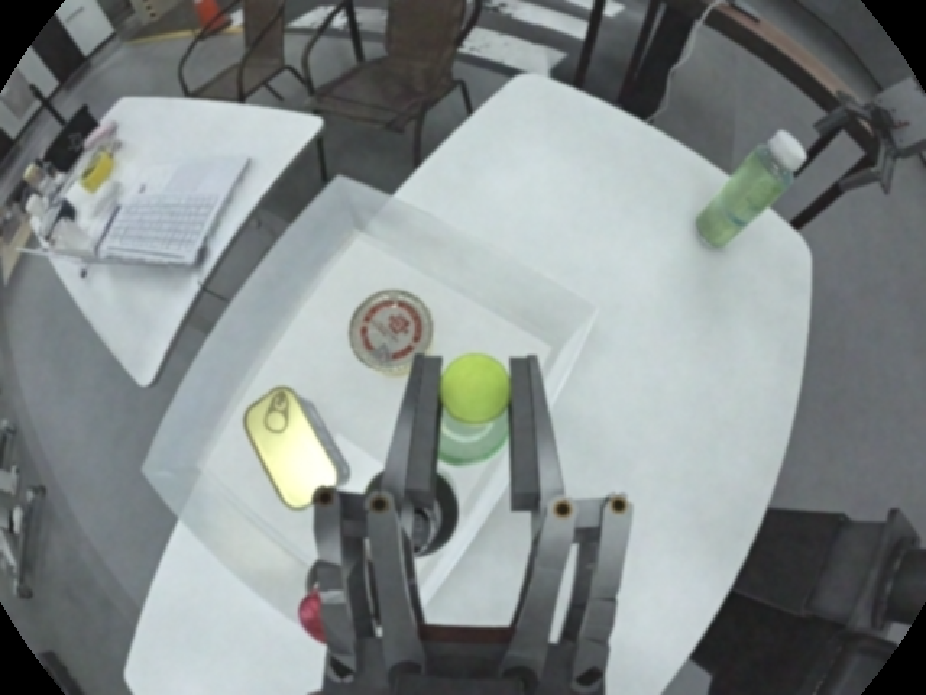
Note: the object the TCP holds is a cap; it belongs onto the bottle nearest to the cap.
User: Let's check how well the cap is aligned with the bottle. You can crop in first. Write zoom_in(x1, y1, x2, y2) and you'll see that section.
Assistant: zoom_in(370, 320, 520, 470)
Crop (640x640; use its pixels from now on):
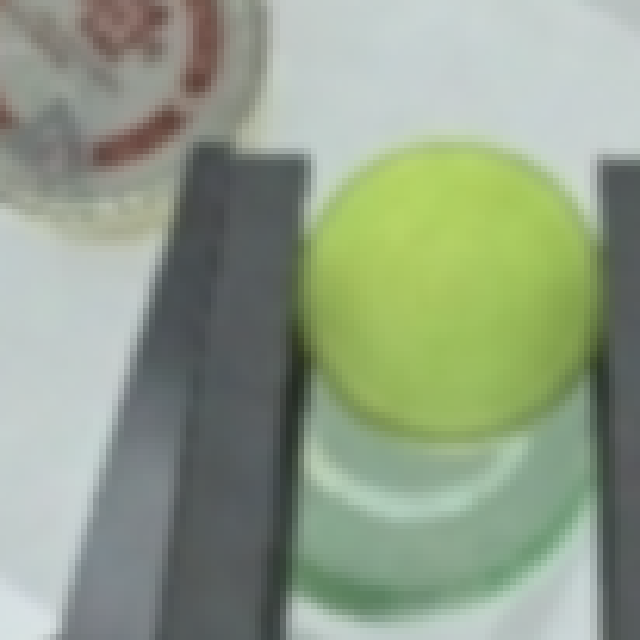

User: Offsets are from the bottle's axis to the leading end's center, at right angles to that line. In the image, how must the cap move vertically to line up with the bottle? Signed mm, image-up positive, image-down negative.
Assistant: -6 mm

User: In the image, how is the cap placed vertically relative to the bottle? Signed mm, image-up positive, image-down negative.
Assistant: +6 mm

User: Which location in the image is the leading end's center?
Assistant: (452, 307)

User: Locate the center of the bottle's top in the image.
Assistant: (412, 383)

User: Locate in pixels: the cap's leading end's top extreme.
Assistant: (451, 164)

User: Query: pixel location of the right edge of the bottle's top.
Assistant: (525, 383)

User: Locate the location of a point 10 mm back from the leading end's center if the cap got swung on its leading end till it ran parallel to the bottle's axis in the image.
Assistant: (456, 292)

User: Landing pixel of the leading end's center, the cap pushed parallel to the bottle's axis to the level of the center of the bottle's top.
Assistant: (446, 332)

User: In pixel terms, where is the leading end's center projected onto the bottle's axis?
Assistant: (415, 365)
